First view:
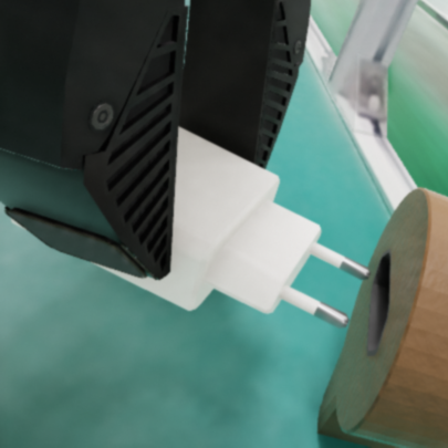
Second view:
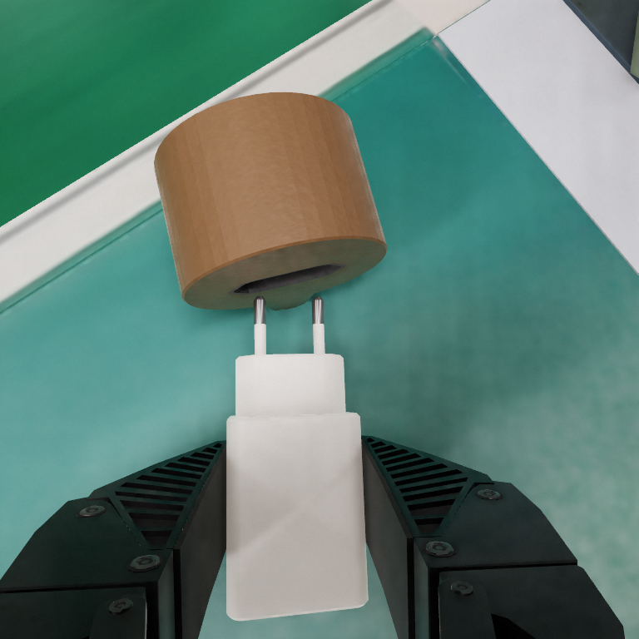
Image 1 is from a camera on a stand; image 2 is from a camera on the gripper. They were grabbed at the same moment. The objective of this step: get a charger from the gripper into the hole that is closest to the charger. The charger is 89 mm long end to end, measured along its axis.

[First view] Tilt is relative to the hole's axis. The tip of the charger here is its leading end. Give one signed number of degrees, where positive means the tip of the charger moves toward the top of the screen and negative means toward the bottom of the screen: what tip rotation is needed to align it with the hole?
8
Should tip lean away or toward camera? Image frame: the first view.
away
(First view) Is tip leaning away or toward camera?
toward
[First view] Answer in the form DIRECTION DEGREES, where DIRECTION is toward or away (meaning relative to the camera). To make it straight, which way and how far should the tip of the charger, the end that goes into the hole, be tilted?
away 10
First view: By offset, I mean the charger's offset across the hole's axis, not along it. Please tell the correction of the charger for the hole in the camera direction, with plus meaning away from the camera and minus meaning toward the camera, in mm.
-2.5 mm
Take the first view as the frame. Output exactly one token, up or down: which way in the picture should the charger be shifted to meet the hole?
up
